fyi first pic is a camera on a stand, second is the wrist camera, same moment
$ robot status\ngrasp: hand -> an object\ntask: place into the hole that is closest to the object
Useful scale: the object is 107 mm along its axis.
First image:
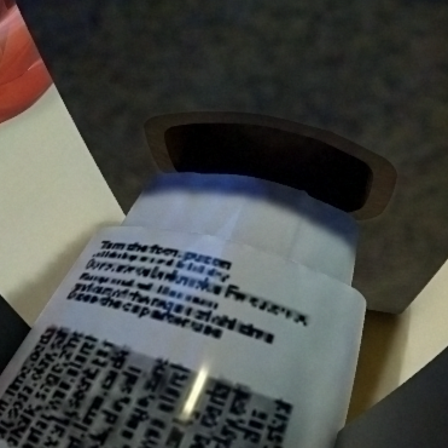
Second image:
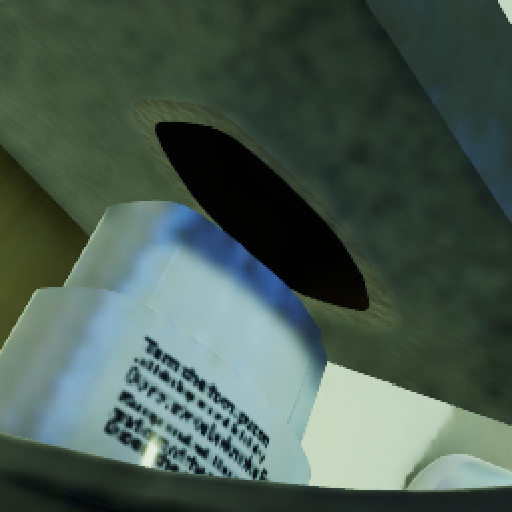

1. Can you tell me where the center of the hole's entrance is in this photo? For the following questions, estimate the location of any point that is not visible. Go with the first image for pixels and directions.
(265, 172)

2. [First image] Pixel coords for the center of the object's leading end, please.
(248, 225)

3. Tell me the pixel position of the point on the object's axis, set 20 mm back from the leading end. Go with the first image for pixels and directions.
(212, 318)

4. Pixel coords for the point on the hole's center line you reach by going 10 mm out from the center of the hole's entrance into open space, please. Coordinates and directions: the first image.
(251, 215)

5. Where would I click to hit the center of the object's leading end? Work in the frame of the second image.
(219, 289)

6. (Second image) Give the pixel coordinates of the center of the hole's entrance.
(263, 219)

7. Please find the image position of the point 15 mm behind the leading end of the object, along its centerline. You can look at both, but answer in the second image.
(177, 386)

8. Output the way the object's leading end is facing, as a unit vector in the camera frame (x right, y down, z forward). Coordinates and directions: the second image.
[0.40, -0.70, 0.59]

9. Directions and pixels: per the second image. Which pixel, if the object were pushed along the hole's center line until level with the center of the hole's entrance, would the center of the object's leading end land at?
(265, 220)

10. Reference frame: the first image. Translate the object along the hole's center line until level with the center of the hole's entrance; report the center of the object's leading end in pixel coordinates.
(265, 171)

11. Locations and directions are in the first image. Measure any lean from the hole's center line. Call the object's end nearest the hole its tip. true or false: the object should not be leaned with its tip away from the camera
true

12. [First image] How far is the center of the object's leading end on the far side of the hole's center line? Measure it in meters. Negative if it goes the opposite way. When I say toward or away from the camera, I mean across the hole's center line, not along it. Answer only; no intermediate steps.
-0.0003
